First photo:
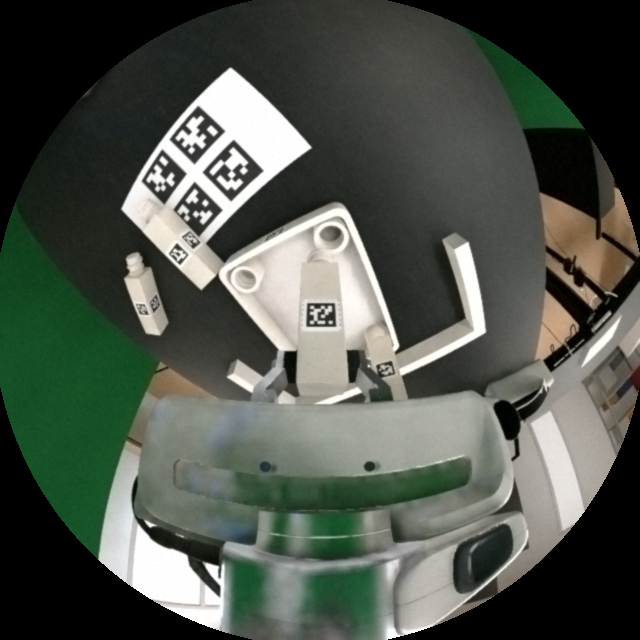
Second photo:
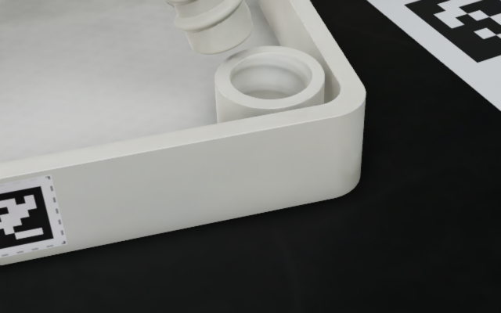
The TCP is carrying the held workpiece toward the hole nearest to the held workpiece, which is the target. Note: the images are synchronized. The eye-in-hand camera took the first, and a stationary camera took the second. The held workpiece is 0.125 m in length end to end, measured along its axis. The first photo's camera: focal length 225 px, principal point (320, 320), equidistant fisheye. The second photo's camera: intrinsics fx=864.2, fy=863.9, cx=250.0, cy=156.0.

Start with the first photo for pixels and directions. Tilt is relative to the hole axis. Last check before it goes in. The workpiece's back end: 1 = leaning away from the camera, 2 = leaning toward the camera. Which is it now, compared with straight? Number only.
1
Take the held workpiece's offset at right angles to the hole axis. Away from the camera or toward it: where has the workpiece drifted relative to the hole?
Away from it
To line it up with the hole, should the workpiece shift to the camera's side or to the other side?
the camera's side
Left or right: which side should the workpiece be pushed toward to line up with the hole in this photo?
right
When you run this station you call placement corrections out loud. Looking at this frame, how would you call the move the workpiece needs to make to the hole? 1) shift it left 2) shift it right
2
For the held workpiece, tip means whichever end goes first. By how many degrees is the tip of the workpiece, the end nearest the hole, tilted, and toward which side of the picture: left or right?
2° to the right
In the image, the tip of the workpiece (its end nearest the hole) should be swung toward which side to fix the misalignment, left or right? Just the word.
left
